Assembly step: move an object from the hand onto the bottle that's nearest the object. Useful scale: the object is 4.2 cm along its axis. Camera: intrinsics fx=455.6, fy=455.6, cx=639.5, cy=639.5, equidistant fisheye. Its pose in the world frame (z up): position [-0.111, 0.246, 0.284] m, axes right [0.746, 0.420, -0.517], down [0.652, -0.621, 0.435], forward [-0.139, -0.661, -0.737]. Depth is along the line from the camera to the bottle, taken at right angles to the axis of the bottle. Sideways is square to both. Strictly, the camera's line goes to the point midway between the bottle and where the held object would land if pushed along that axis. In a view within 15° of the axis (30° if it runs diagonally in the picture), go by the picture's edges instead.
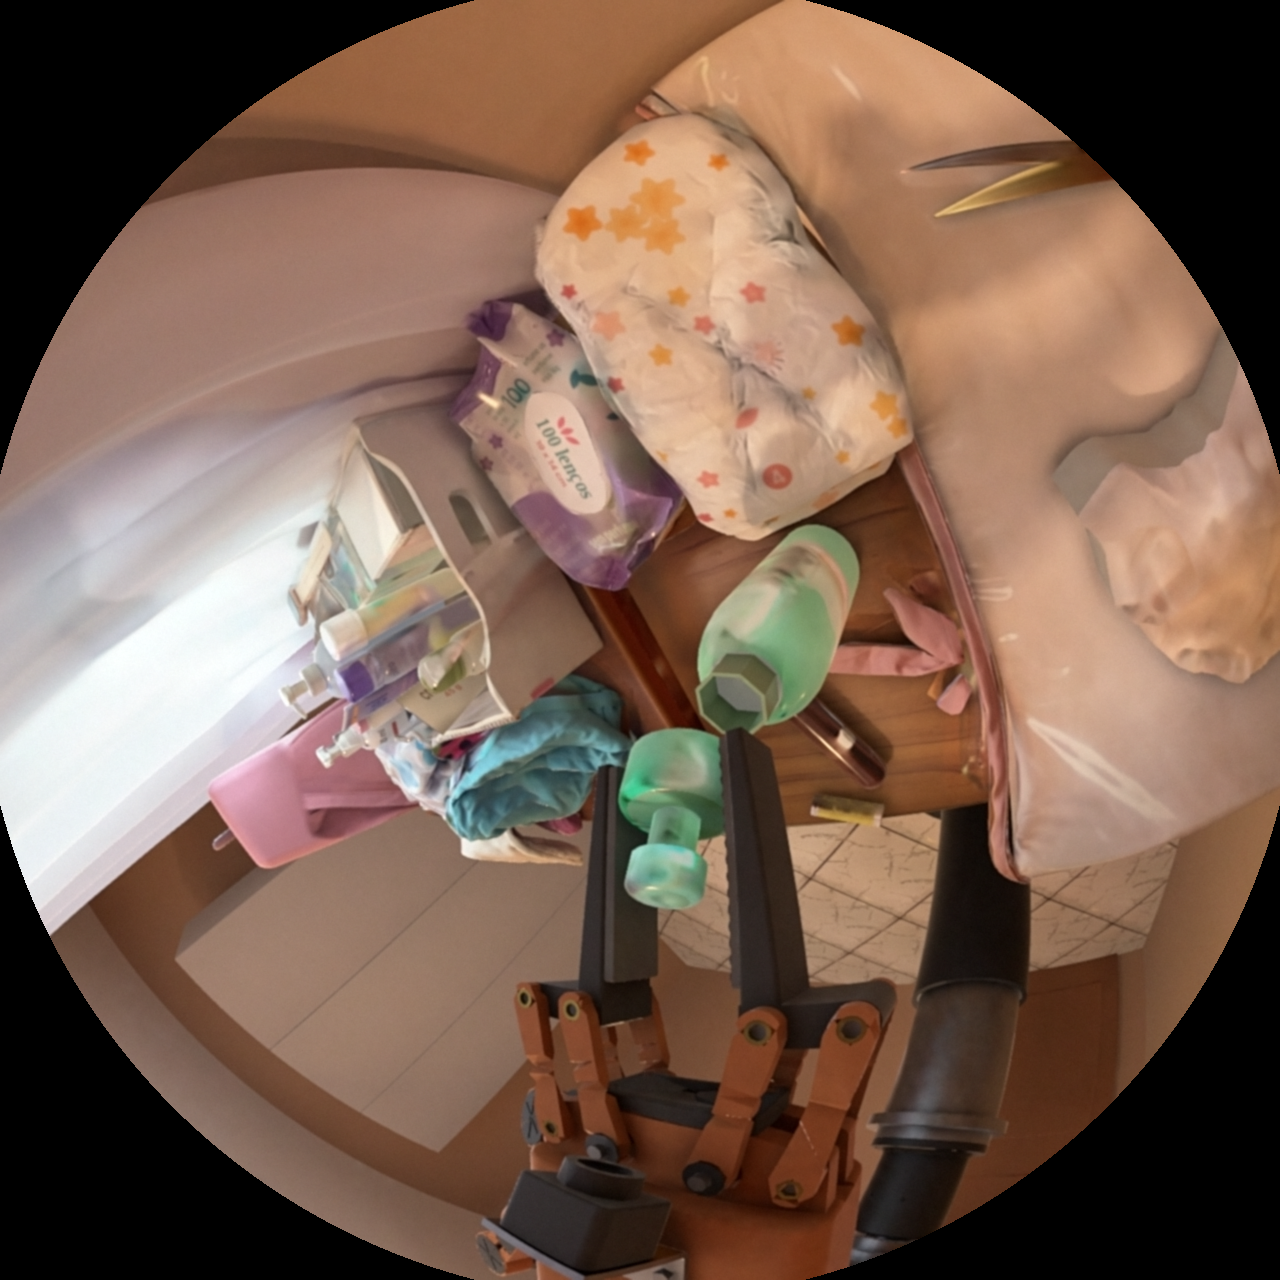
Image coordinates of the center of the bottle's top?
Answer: (730, 705)
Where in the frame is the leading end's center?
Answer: (686, 764)
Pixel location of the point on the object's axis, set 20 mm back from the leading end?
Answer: (676, 823)
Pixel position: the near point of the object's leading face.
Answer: (709, 732)
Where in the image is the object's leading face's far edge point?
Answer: (666, 790)
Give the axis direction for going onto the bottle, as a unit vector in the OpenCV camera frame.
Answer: [0.52, -0.43, 0.74]
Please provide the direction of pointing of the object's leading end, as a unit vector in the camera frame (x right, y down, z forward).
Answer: [0.20, -0.62, 0.76]
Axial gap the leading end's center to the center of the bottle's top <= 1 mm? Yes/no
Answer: No
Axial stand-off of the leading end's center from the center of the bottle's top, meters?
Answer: 0.0353 m
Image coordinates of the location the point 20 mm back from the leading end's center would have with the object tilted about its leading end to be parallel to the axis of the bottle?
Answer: (652, 810)
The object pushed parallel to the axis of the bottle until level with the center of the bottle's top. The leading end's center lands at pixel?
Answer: (731, 700)
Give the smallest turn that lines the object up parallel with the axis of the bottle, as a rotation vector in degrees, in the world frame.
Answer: [2, -21, 0]
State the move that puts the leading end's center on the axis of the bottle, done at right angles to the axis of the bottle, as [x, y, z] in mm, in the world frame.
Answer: [1.0, -1.9, 0.0]
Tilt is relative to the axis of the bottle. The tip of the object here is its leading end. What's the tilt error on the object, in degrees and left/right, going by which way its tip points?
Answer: 21° left
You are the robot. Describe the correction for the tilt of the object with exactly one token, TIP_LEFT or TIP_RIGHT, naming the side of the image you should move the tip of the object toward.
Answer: TIP_RIGHT
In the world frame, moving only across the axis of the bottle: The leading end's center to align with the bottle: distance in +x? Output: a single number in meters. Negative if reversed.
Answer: 0.0010
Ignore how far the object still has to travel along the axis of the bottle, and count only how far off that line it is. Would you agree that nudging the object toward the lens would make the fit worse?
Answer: Yes
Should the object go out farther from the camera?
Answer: Yes
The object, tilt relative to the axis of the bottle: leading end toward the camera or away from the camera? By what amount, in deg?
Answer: 1° toward
